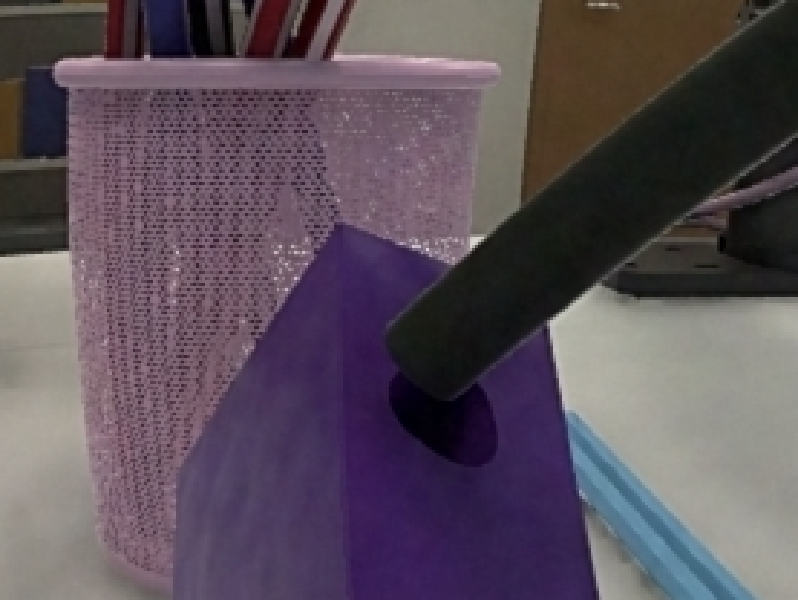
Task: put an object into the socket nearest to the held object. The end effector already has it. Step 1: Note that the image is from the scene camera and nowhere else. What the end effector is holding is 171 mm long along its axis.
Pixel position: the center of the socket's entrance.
[446, 410]

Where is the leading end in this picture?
[425, 355]

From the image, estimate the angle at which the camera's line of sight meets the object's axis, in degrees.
54.8°

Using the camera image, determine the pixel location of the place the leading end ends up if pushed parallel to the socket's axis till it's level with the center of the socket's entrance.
[392, 394]

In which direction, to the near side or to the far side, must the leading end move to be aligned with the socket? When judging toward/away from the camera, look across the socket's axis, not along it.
far side

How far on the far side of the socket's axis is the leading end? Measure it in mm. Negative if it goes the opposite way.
-2.8

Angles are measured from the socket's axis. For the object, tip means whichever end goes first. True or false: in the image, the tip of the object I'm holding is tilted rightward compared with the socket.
False

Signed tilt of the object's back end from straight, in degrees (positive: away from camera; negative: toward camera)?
+4.6°

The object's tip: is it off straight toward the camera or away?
Toward, by 4.6°.
